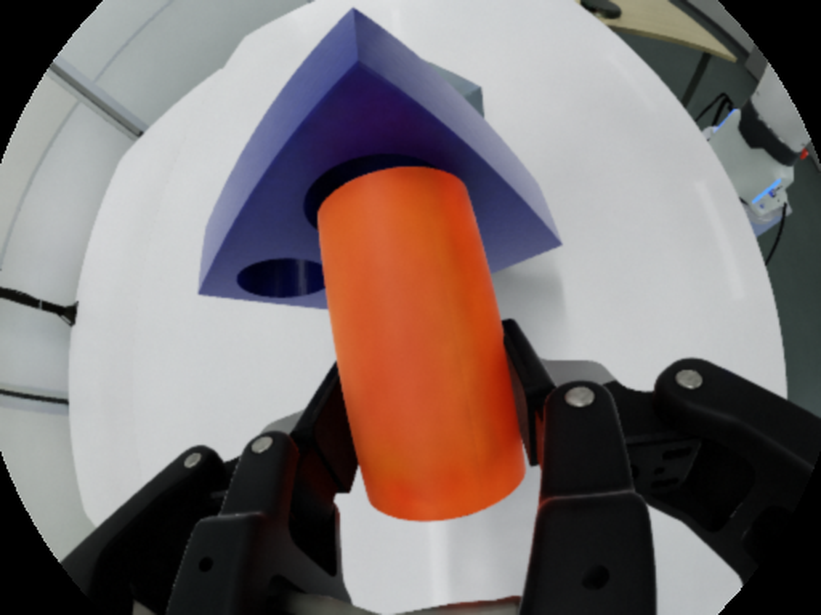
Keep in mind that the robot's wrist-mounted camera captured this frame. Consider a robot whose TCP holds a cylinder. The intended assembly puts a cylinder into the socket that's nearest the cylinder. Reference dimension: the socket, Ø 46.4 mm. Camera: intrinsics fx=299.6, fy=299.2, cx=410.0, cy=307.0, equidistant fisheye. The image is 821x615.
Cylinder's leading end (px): (393, 210)
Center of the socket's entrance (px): (378, 206)
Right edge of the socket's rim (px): (450, 196)
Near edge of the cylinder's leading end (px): (389, 167)
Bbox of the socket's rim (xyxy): [303, 153, 450, 242]
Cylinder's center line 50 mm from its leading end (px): (426, 378)
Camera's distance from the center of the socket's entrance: 9.6 cm
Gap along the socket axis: 4.0 mm
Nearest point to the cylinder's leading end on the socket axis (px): (379, 216)
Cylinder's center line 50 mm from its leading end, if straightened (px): (421, 380)
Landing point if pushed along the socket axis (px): (391, 199)
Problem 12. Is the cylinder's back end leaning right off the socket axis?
Yes
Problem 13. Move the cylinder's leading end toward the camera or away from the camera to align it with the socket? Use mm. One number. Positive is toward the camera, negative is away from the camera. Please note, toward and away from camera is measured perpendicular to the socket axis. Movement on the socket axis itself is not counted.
-2.4
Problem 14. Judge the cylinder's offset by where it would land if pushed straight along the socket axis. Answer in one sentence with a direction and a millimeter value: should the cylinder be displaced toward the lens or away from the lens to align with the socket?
It should be displaced 2.4 mm away from the lens.
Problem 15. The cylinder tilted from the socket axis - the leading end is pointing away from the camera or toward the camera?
Toward
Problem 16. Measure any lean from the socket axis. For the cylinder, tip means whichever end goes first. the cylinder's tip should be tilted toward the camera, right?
no
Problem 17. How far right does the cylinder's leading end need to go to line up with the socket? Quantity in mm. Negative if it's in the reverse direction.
-4.4
